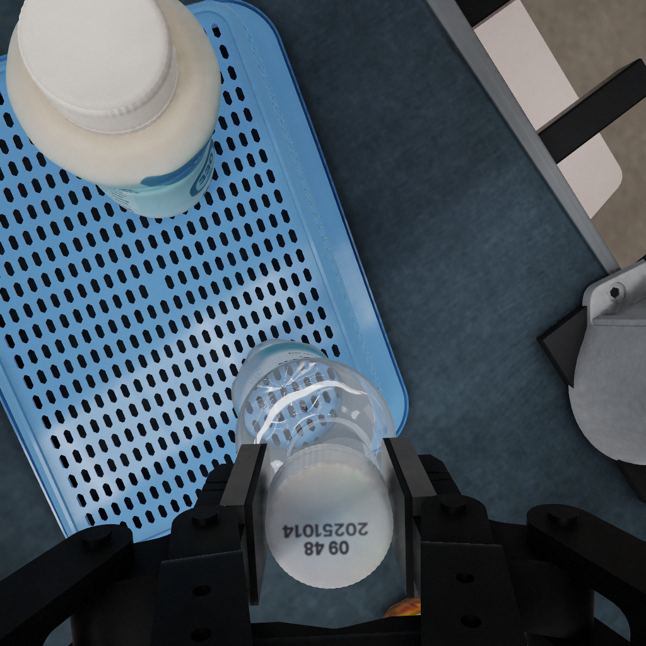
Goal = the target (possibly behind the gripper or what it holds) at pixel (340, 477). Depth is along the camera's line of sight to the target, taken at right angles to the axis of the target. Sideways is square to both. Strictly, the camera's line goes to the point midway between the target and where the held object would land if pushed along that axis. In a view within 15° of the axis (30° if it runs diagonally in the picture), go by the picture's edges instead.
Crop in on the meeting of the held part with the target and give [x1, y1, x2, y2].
[160, 300, 440, 580]
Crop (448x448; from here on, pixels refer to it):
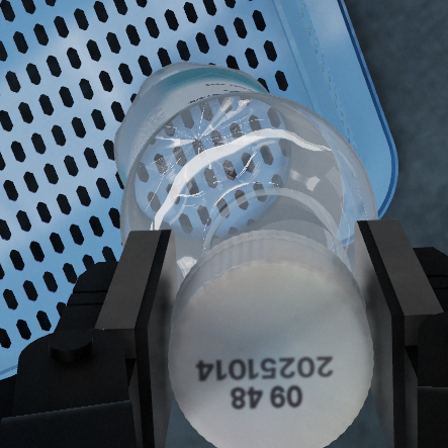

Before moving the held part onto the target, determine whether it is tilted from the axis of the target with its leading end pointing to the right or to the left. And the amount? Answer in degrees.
8° right

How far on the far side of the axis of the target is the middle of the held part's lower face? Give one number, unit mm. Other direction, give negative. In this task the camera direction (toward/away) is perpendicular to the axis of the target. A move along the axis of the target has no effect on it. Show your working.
Leading end at [269, 327], target at [289, 283]
Gap along the axis ≈ 33.2 mm
Pushed straight on, it lands at [237, 262]
Its miss has a component of 45.3 px nearer to the camera
Scale that way ≈ 5.06 px/mm
Offset = 45.3 / 5.06 = 9.0 mm
Final answer: -9.0

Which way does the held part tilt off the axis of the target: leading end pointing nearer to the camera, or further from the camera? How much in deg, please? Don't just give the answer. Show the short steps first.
Leading end at [269, 327]
10 mm back along its center line: [270, 350]
If it were straight, that would be at [282, 352]
The difference has a component of 7.1 px nearer to the camera
At about 6.58 px/mm, that's 7.1 / 6.58 = 1.1 mm
Its back end leans asin(1.1 / 10) = 6° that way, so its leading end points further from the camera
Final answer: 6° further

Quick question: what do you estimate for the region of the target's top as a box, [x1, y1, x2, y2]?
[224, 220, 352, 346]

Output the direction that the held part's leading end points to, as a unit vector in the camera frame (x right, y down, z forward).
[0.00, -0.04, 1.00]

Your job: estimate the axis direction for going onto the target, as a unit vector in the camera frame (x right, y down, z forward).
[-0.18, -0.07, 0.98]
